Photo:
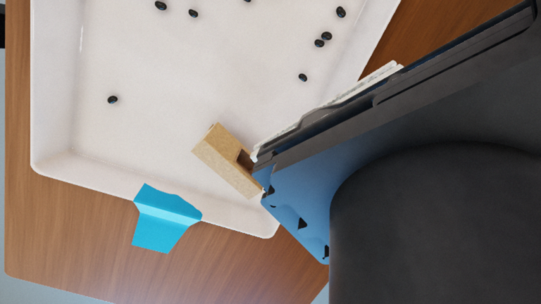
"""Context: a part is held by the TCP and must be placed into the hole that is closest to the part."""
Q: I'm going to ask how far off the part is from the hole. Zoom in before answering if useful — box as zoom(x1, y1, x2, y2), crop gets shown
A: zoom(200, 110, 300, 210)
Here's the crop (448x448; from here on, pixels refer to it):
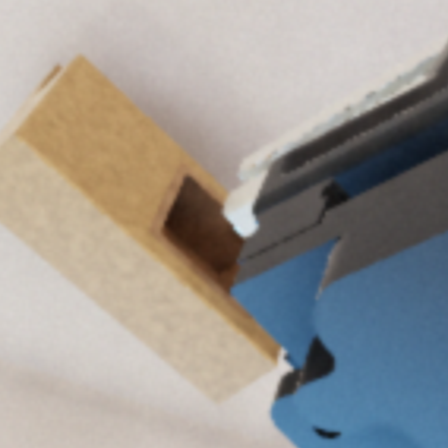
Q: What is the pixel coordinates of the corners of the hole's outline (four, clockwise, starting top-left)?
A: (186, 172), (262, 243), (244, 308), (159, 232)
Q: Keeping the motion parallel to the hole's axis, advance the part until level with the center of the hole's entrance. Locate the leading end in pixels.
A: (217, 256)
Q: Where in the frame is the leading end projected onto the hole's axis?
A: (262, 202)
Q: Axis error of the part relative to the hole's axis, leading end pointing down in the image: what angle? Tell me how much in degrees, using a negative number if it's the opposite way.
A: -6
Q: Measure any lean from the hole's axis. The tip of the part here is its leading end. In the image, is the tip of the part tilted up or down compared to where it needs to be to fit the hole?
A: up
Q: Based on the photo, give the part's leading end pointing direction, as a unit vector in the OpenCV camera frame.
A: [-0.78, 0.45, 0.44]
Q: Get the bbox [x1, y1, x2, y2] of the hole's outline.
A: [159, 172, 262, 308]
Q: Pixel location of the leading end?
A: (265, 219)
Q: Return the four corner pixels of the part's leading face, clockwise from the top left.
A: (244, 157), (304, 226), (287, 285), (221, 212)
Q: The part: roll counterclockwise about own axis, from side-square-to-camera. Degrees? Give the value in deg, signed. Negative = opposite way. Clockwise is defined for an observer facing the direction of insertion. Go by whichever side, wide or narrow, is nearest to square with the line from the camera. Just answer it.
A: +23
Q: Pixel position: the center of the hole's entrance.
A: (214, 238)
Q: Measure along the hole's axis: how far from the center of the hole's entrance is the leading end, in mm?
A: 13.9 mm
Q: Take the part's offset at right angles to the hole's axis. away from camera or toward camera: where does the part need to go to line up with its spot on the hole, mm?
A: away from camera, 3.4 mm
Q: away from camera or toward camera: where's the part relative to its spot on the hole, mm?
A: toward camera, 3.4 mm
